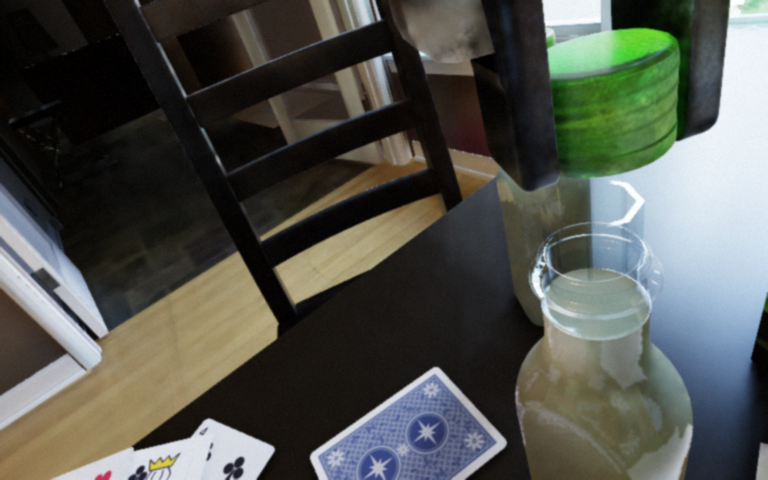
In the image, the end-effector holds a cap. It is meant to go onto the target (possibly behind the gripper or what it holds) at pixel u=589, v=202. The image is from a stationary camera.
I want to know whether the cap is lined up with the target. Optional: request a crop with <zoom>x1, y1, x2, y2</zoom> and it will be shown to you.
<zoom>500, 0, 760, 260</zoom>
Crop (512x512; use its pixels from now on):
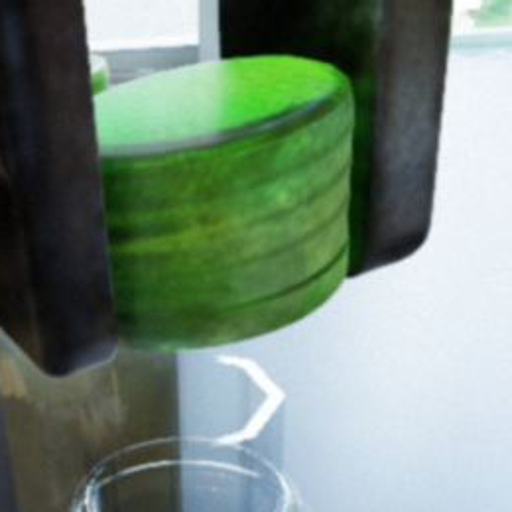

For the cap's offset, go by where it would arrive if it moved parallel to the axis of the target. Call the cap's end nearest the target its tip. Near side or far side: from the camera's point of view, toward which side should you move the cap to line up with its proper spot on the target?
Far side

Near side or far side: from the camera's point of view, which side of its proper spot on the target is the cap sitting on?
Near side

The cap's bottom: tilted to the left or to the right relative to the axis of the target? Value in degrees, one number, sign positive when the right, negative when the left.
1.1
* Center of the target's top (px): [176, 399]
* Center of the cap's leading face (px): [191, 283]
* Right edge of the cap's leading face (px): [345, 264]
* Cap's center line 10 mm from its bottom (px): [187, 187]
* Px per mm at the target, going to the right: 10.0
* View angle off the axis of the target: 55.8°
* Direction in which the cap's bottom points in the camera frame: [0.30, 0.78, 0.54]
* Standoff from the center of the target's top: 15 mm
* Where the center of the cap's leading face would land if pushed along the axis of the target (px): [194, 404]
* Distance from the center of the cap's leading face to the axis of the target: 2 mm
